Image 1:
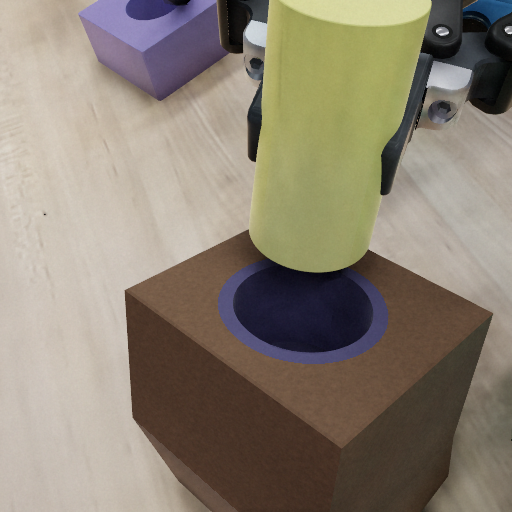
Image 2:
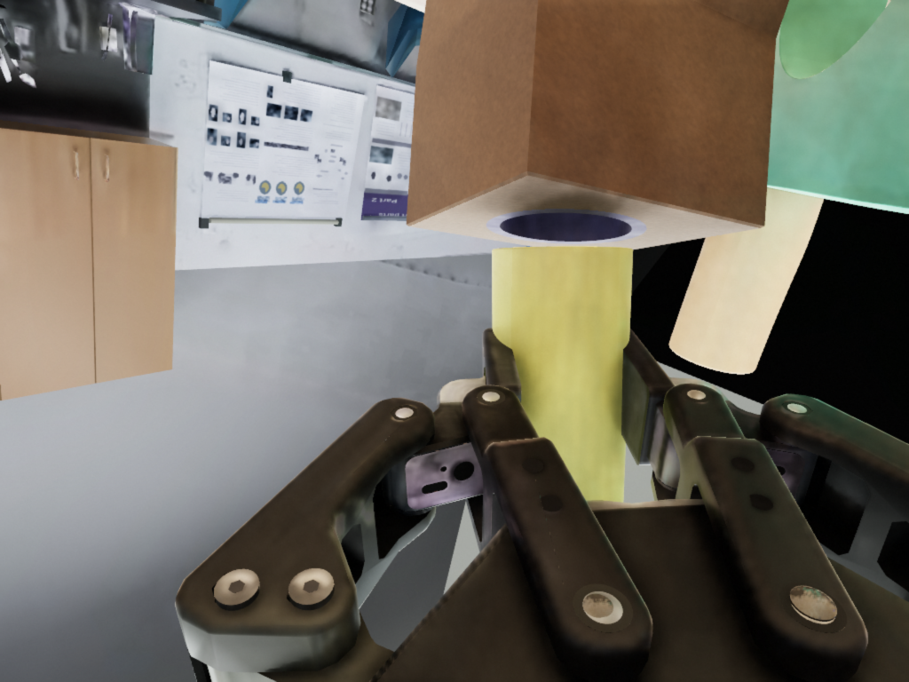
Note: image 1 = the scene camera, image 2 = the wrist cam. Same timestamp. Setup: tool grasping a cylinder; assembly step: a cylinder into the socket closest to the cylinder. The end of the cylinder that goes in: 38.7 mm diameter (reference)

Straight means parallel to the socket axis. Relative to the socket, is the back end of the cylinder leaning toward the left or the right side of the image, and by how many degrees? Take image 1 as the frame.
Toward the right side, 2 degrees
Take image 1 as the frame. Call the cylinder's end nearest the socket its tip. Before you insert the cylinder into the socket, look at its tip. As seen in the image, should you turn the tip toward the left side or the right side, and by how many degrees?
The right side, 2 degrees
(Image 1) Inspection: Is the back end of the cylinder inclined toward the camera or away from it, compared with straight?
The back end is inclined 8° toward the camera.
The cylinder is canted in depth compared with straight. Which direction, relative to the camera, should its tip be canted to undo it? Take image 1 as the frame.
Toward the camera
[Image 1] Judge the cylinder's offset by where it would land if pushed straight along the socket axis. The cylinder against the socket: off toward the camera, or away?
away
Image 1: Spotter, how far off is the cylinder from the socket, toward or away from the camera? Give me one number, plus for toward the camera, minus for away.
-23.7 mm
